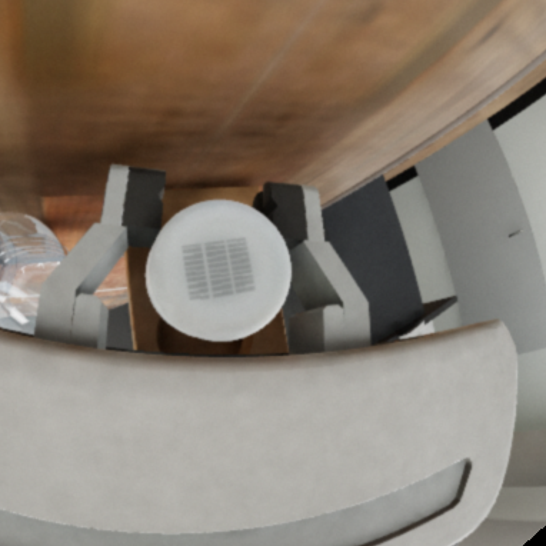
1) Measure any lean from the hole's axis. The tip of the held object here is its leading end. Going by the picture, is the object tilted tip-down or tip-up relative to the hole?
tip-up
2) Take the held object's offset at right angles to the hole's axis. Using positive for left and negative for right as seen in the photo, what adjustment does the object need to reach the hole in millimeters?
-7.8 mm
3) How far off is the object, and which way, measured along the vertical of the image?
17.2 mm toward the top
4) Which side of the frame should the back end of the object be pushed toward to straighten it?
Right
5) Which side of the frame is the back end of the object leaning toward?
Left
